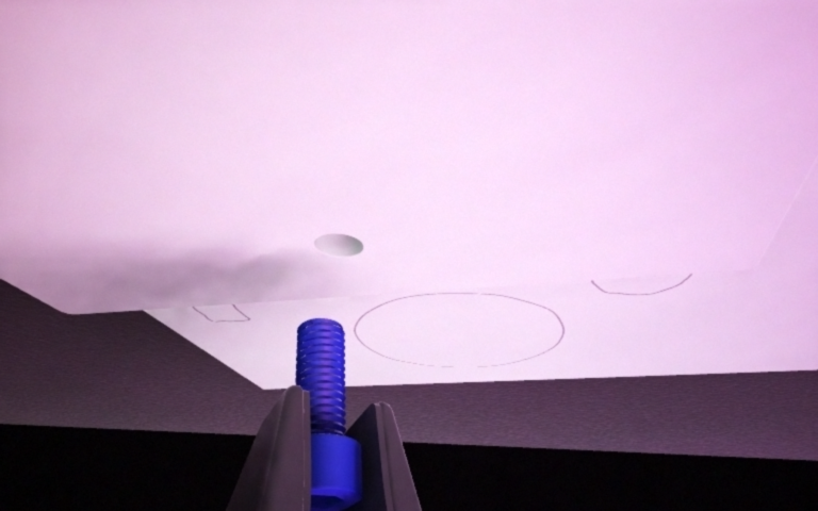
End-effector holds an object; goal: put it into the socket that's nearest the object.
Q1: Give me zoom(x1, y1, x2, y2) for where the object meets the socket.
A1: zoom(160, 151, 520, 511)
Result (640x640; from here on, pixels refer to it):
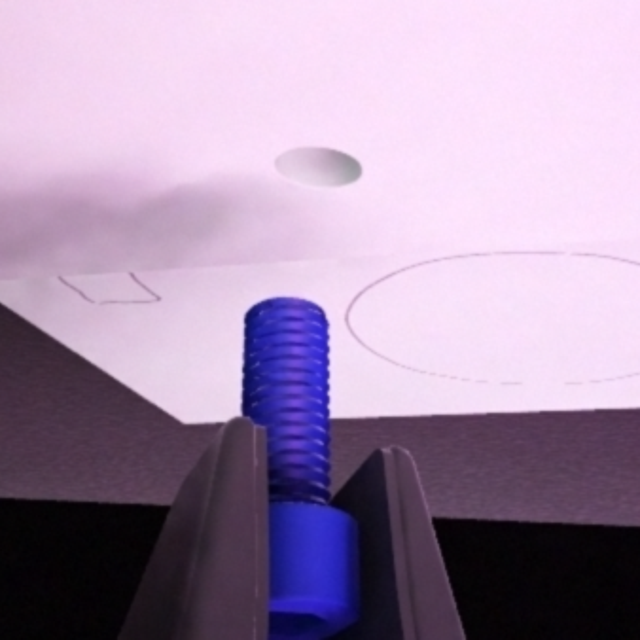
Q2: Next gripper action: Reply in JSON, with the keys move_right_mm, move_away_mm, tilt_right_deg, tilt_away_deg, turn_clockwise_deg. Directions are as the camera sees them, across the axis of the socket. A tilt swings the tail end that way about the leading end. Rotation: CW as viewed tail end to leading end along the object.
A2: {"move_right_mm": 1.7, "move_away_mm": 2.1, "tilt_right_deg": -4, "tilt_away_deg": 9, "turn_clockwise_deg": 0}
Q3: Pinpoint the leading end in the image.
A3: (286, 318)
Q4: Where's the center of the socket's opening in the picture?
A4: (318, 169)
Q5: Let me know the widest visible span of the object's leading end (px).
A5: 85
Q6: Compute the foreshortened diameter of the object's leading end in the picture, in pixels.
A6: 42
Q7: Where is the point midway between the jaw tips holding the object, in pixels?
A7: (300, 468)
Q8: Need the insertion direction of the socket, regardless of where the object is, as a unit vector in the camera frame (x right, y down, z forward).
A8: [0.03, -0.89, 0.46]
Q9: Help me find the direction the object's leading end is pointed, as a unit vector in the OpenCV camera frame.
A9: [-0.07, -0.81, 0.59]
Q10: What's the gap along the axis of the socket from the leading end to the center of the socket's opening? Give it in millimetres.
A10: 17.2 mm
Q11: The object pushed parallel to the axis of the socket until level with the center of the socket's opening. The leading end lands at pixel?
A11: (302, 157)
